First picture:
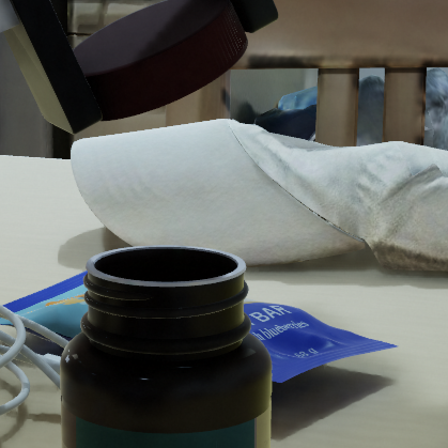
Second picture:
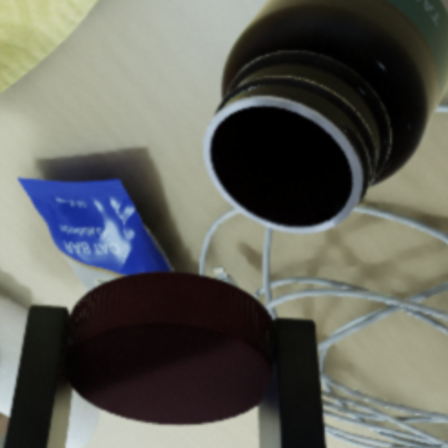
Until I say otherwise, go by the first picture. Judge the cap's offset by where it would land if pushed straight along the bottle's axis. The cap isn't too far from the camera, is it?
Yes, it is.

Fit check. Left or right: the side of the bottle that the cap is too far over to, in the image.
Left

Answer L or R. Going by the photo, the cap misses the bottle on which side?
L

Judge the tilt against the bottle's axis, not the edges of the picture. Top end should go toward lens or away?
away

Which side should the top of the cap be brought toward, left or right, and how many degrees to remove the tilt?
Right, 22.1°
